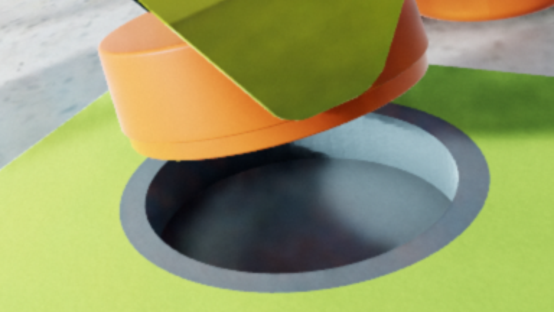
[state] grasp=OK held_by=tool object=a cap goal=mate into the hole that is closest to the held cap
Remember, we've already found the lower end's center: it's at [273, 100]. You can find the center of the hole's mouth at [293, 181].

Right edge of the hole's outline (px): [454, 159]
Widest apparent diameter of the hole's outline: 315 px
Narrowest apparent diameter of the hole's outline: 161 px
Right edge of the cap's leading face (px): [426, 57]
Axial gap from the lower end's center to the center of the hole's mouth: 16 mm
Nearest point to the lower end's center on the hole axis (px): [280, 102]
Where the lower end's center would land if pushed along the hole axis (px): [287, 179]

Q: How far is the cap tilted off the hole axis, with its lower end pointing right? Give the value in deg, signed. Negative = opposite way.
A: 7

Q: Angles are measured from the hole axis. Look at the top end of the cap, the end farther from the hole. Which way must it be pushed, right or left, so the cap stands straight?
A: Right

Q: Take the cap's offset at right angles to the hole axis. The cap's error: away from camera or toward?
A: Away from the camera.

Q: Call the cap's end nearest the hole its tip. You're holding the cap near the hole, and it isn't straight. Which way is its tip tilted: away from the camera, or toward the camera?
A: toward

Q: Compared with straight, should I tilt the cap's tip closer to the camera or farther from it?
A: Farther from the camera.

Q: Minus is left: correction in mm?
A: 1 mm

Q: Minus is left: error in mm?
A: -1 mm
